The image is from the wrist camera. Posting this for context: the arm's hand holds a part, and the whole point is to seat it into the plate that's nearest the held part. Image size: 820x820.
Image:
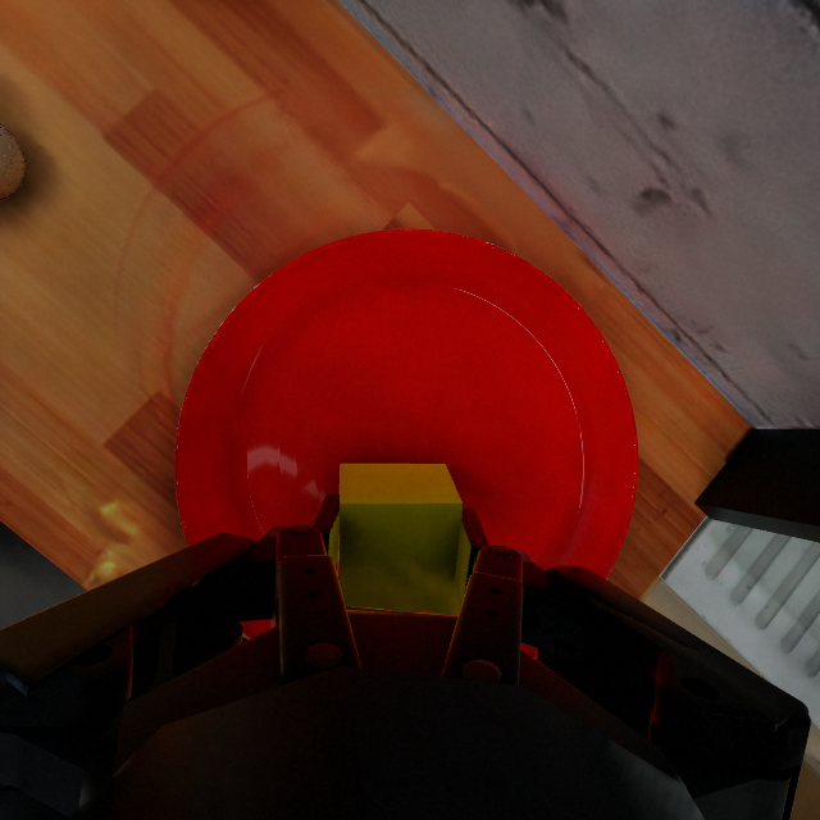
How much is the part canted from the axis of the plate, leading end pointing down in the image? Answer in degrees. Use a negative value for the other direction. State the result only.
-3

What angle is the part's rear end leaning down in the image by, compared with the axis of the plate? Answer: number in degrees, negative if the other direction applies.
3

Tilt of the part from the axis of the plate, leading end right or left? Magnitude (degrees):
Left, 1 deg

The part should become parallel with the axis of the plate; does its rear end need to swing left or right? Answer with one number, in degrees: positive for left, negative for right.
1

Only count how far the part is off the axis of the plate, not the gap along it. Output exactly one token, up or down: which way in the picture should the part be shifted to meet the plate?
up

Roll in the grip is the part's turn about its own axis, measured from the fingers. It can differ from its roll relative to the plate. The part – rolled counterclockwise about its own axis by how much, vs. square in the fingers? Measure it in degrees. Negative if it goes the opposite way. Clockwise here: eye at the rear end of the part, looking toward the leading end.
4

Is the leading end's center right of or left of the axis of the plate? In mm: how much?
Left, 12.2 mm

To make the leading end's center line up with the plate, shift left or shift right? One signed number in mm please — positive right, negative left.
12.2

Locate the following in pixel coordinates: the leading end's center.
[392, 515]

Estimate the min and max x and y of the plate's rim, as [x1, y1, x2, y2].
[180, 233, 634, 690]

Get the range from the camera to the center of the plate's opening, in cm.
19.0 cm

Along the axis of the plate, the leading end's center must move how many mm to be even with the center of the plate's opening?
Unclear when looking along the axis: roughly 0 to 20 mm. A side view would settle it.

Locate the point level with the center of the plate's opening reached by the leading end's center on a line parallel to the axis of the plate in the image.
[391, 513]
